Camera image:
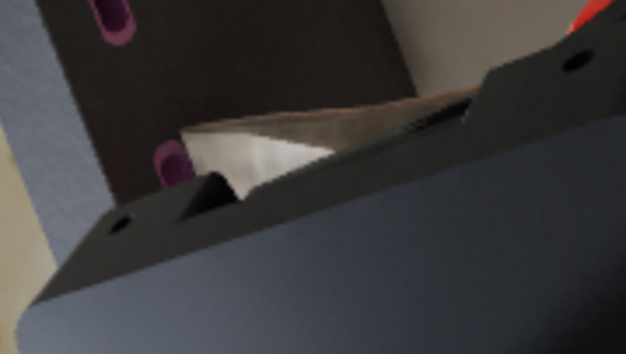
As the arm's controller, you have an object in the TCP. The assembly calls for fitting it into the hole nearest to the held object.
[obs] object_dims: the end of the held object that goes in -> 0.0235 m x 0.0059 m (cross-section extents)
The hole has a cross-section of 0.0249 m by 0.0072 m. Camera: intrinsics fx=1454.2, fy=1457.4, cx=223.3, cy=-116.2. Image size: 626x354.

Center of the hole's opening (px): [191, 212]
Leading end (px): [202, 184]
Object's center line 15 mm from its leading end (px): [247, 177]
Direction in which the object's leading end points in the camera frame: [-0.58, 0.25, 0.78]
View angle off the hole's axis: 41°
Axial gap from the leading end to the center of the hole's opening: 4.9 mm
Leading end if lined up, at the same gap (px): [208, 210]
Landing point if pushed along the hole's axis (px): [186, 187]
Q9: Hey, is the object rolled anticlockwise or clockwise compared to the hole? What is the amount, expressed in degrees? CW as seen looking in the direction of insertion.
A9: Clockwise, 1°
